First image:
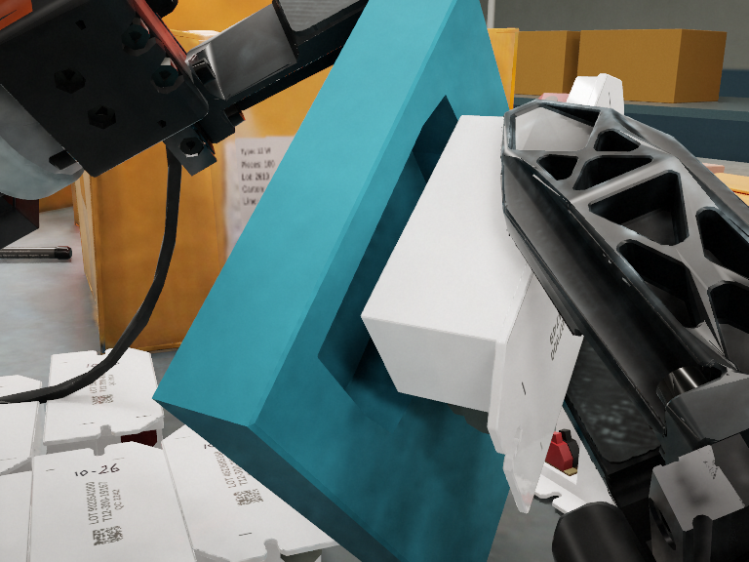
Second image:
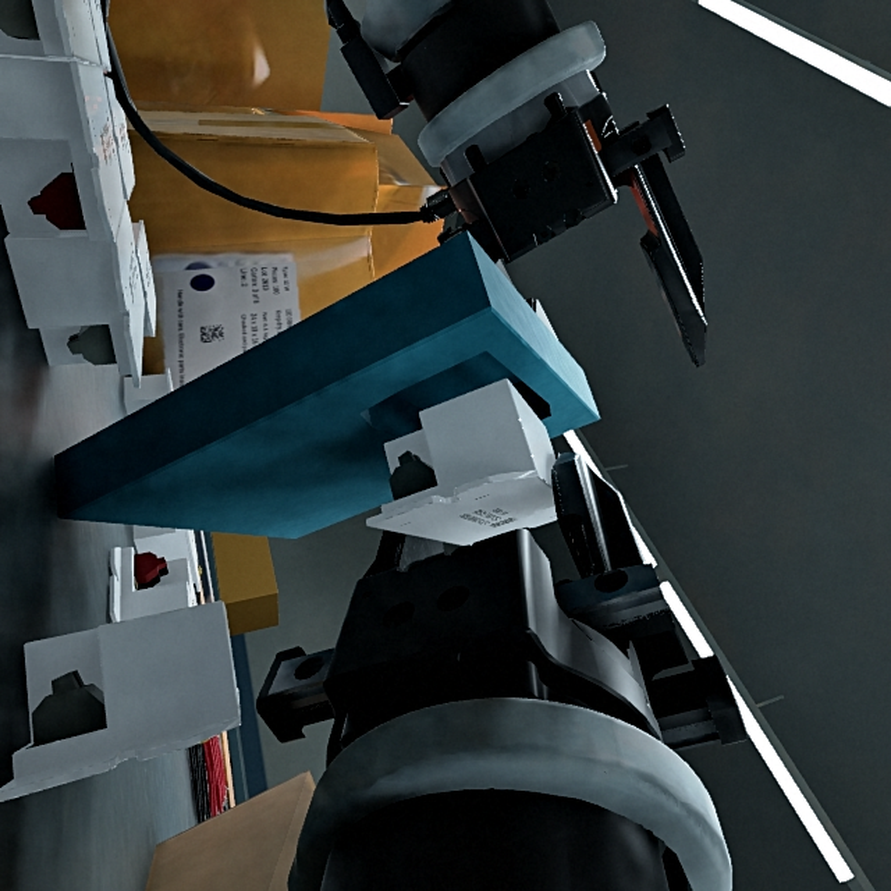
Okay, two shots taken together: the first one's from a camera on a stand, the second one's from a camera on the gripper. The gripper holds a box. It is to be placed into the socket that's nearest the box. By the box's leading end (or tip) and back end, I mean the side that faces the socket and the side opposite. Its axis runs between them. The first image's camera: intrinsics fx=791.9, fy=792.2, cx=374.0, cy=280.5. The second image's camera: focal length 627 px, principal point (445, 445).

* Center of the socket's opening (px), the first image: (419, 264)
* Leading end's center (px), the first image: (449, 251)
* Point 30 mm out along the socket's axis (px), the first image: (567, 287)
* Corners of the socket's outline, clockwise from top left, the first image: (446, 74), (490, 201), (393, 449), (316, 356)
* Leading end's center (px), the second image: (469, 434)
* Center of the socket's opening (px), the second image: (465, 415)
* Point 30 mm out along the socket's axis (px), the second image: (494, 514)
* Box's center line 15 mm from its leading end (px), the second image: (484, 481)
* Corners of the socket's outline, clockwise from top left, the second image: (344, 416), (486, 350), (561, 414), (451, 458)
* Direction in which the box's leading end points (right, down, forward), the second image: [-0.26, -0.92, 0.30]
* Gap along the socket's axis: 4 mm
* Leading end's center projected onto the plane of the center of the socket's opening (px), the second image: (466, 422)
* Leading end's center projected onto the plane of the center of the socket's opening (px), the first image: (432, 249)

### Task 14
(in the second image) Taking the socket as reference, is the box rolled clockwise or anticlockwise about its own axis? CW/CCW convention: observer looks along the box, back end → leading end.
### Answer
Clockwise

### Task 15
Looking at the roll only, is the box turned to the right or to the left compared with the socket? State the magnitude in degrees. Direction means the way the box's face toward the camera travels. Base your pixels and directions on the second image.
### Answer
6 degrees right

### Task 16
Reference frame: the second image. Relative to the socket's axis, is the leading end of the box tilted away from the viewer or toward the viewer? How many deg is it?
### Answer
1 degree toward

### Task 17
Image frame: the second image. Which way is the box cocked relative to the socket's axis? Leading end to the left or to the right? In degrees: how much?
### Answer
1 degree left

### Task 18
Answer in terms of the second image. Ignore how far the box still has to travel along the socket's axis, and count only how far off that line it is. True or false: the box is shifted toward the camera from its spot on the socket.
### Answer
False

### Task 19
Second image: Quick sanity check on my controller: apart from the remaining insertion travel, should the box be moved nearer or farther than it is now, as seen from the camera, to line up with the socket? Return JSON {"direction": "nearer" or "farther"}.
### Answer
{"direction": "nearer"}

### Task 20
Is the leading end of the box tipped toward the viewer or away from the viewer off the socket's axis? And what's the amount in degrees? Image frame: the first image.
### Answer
0 degrees
